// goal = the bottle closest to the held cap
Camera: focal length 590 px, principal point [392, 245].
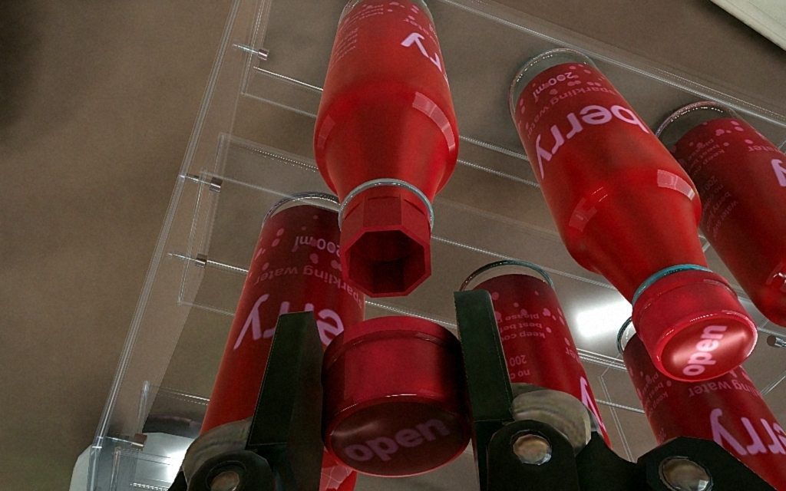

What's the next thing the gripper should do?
Swing the held cap's back end 4 deg nearer to the camera, pivoting on its leading end. Shift the held cap 2 mm to the left. Then push it straight on.
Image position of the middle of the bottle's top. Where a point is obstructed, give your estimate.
[385, 262]
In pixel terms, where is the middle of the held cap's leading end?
[393, 364]
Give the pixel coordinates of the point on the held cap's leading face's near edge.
[394, 315]
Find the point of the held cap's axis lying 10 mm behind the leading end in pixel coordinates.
[396, 406]
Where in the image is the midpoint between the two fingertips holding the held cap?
[394, 342]
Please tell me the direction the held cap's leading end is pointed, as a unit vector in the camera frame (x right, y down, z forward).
[-0.04, -0.64, 0.76]
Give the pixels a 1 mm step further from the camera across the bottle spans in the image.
3.2
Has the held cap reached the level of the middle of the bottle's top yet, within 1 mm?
No
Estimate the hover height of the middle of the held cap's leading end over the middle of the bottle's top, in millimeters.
33
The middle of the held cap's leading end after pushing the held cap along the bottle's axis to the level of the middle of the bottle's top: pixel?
[392, 264]
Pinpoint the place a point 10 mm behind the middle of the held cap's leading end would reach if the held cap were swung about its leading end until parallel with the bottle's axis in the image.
[394, 404]
